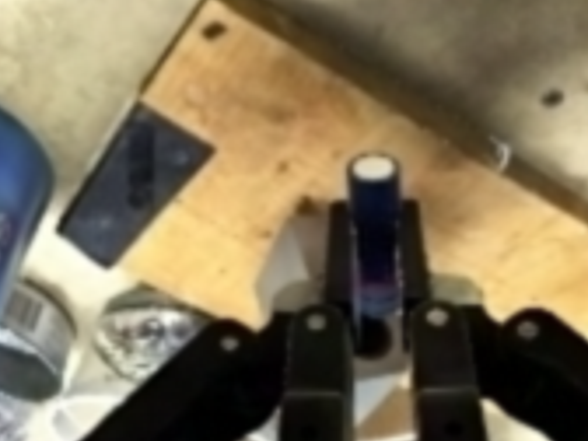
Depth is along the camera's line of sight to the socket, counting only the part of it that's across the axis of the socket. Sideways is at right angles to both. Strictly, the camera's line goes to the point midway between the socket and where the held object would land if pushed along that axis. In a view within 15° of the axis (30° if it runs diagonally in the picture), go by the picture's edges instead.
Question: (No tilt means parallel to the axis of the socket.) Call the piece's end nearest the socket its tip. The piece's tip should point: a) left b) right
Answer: a
